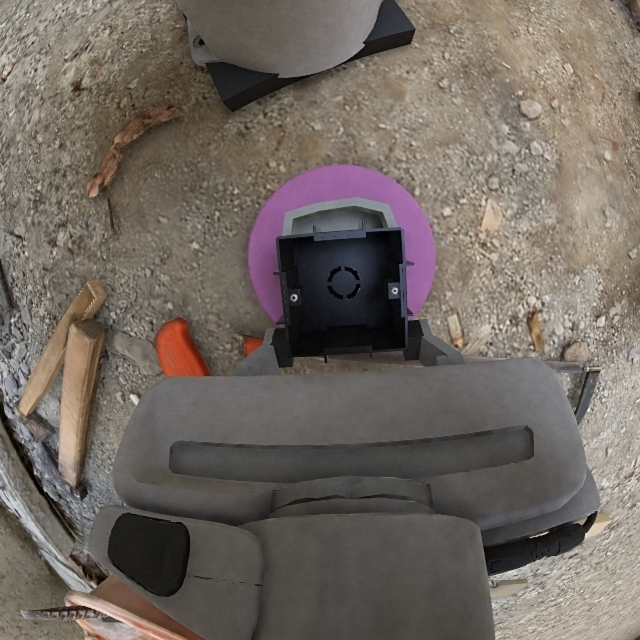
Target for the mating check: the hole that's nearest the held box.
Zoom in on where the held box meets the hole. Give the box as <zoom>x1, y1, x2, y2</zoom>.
<zoom>210, 140, 470, 400</zoom>
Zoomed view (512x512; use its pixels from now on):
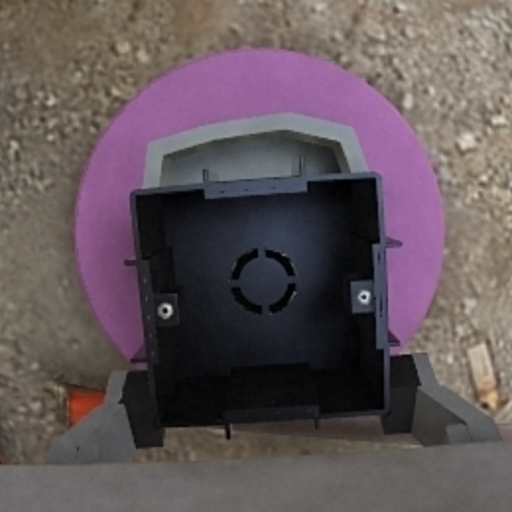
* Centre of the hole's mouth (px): [258, 234]
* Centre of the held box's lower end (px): [263, 280]
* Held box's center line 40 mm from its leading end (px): [264, 300]

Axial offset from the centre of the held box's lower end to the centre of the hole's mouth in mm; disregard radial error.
Can't tell exactly from nearly end-on: about 16 to 41 mm. A look from the side would settle it.
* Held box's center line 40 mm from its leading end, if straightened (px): [262, 299]
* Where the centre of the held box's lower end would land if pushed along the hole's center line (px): [264, 271]

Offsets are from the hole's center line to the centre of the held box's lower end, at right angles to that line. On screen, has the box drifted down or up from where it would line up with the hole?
Down

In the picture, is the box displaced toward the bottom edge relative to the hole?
Yes

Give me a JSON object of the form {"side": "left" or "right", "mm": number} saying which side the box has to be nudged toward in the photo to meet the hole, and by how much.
{"side": "left", "mm": 2.2}

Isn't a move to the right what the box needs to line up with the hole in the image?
No
